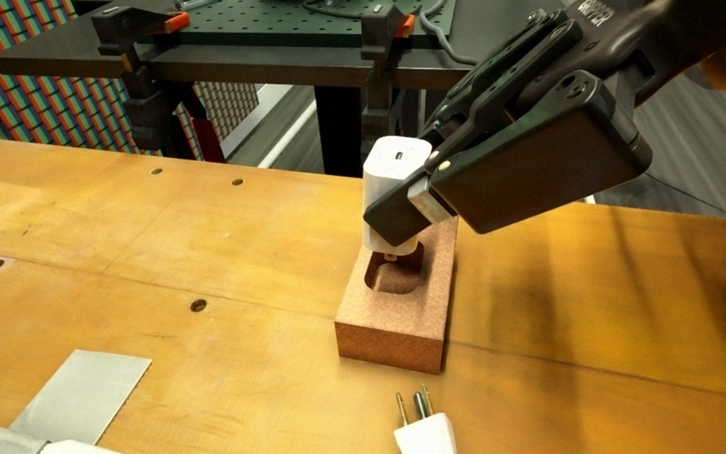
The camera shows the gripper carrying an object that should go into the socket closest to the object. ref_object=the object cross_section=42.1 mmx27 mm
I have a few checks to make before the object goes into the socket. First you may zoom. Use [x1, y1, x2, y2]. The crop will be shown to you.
[270, 110, 500, 340]
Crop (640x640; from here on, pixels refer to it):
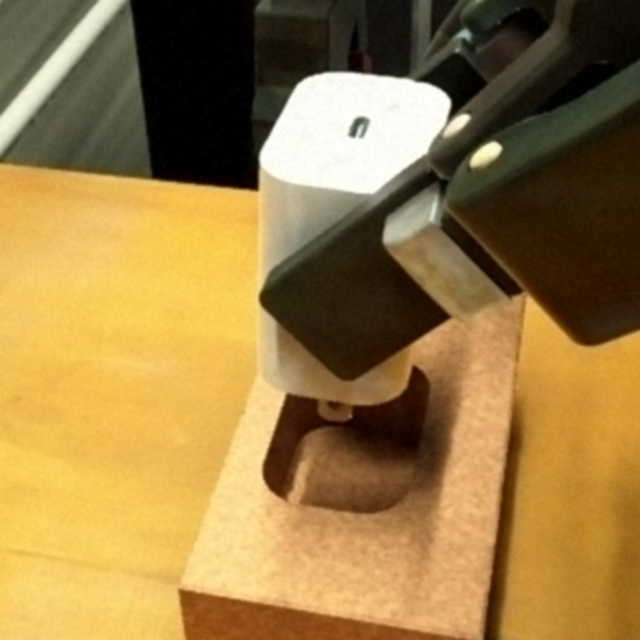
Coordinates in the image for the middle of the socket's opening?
(348,426)
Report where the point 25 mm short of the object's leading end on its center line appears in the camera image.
(348,290)
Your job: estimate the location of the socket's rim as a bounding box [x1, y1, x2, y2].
[262, 351, 430, 513]
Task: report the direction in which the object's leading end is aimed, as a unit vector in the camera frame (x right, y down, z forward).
[-0.01, 0.81, 0.58]
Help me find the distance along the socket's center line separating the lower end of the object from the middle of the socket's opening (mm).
7.9
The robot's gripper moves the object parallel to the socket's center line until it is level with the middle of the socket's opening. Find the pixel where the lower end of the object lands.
(341,427)
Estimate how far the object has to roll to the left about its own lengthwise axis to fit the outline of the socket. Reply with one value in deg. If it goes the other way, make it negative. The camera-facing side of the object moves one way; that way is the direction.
0
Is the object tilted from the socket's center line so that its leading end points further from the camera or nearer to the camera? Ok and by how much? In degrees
5 degrees nearer
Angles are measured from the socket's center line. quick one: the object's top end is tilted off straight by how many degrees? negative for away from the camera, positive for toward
-5°
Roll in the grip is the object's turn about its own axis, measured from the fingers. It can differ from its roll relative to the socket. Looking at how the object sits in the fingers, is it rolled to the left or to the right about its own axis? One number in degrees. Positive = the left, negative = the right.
2
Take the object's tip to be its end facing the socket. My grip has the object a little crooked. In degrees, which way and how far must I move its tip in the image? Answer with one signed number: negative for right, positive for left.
-3°
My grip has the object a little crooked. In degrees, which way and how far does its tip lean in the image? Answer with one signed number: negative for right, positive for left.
3°
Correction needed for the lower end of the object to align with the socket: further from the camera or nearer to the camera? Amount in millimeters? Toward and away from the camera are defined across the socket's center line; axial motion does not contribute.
0.2 mm further
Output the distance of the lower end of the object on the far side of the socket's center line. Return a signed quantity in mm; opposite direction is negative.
-0.2
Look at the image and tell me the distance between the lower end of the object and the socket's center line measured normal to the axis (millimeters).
1.5
